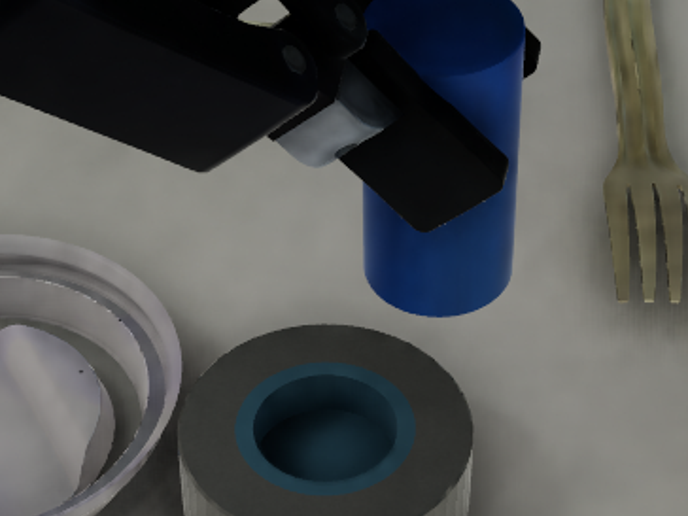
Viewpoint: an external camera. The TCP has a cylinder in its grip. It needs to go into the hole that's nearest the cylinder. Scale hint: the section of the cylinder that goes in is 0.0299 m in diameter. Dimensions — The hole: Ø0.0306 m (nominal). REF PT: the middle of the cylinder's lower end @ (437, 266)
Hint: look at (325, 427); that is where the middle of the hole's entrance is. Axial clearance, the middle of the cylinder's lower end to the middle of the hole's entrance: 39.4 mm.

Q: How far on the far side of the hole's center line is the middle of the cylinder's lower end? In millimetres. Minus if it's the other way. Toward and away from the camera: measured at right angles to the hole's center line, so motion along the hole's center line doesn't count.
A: +8.0
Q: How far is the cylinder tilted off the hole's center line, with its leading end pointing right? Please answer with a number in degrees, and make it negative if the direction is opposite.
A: +1
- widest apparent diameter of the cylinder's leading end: 149 px
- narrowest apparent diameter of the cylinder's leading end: 101 px
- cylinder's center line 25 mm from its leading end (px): (440, 170)
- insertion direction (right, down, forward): [0.01, 0.67, 0.75]
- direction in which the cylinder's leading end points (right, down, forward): [0.02, 0.67, 0.74]
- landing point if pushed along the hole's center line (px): (431, 400)
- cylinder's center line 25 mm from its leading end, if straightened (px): (442, 171)
